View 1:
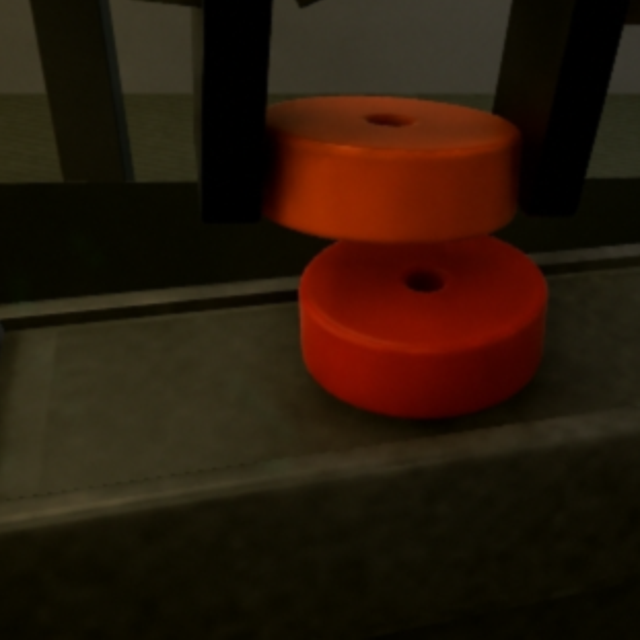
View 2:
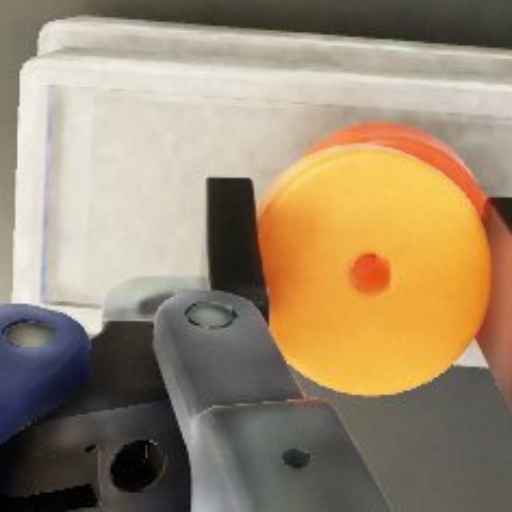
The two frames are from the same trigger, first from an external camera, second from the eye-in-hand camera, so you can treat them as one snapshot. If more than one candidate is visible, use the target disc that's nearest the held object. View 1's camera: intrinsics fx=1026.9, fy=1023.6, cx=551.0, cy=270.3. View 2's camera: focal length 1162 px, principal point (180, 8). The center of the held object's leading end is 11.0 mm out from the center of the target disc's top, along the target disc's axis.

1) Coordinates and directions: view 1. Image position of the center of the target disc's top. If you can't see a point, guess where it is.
(425, 278)
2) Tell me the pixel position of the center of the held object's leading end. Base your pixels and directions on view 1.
(387, 206)
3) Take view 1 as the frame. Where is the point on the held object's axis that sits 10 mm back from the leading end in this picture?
(389, 131)
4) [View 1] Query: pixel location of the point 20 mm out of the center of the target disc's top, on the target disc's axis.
(426, 144)
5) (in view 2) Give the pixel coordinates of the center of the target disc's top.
(385, 243)
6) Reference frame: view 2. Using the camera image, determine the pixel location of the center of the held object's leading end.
(358, 258)
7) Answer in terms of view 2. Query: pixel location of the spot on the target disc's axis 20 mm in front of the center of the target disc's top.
(398, 290)
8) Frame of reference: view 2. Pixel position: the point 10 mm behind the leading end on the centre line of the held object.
(370, 271)
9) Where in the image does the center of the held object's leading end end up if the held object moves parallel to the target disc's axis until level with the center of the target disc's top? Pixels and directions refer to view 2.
(354, 234)
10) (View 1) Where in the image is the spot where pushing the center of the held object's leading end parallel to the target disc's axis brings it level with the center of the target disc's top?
(387, 277)
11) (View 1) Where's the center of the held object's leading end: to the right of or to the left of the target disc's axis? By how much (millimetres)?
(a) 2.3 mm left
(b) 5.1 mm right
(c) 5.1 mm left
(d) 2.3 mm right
c
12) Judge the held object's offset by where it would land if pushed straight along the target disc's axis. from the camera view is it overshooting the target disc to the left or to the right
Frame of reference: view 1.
to the left
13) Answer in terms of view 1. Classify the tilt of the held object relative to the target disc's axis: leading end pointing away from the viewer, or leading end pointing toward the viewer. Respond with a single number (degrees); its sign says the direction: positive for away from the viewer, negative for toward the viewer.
-11
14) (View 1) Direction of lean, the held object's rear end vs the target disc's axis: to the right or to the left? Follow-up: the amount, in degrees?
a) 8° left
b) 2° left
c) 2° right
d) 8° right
c
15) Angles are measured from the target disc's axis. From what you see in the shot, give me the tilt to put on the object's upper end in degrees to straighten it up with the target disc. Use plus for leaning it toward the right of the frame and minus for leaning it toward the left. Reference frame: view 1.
-2°
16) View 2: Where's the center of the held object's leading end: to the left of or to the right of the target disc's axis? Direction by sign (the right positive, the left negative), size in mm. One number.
-4.5
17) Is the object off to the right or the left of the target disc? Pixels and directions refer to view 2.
It's off to the left.
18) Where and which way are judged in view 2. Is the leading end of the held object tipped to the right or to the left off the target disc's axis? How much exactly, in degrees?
7° left
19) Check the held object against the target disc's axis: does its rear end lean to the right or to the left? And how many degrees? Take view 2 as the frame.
7° right
